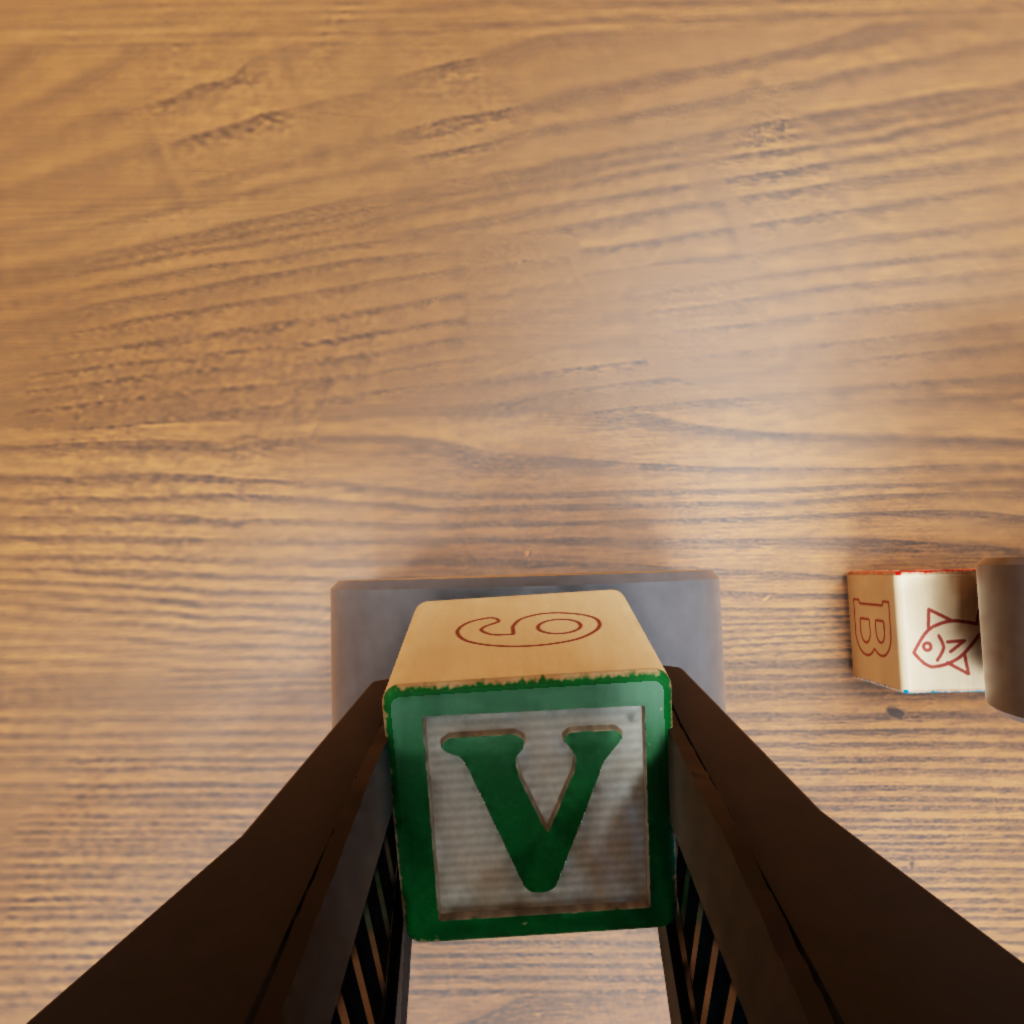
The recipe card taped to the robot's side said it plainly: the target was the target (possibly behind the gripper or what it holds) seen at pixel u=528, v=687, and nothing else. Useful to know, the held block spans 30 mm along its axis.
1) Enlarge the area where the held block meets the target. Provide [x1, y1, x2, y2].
[270, 410, 720, 860]
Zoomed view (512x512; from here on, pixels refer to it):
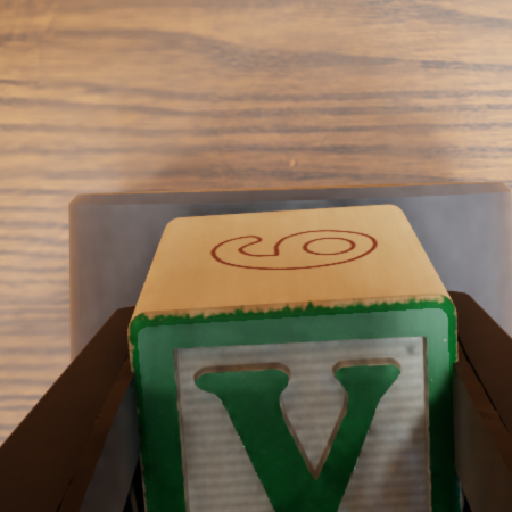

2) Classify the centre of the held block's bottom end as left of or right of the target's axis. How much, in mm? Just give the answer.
Left, 0.6 mm

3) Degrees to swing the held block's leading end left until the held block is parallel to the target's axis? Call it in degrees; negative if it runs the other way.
-1

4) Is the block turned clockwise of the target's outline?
No.

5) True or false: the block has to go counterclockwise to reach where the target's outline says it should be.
False.

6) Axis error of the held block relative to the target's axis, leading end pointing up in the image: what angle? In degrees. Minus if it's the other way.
+15

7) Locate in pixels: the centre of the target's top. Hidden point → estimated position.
(294, 315)

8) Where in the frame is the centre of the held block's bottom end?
(290, 321)

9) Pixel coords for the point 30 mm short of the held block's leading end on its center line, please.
(300, 459)

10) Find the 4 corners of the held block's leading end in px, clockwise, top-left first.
(163, 216), (403, 201), (411, 421), (183, 436)

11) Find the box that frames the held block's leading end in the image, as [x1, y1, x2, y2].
[163, 201, 411, 436]

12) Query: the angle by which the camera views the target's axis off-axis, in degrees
9 degrees

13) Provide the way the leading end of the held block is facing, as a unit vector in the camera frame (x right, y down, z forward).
[-0.01, -0.18, 0.98]

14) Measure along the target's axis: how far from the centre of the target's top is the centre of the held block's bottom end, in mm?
Hard to tell from nearly end-on: roughly 0 to 13 mm. A look from the side would help.

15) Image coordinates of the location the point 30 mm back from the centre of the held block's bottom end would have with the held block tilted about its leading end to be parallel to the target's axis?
(293, 375)

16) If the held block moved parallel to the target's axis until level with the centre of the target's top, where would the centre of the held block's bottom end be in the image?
(290, 315)

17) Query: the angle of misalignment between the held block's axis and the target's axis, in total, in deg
15 degrees
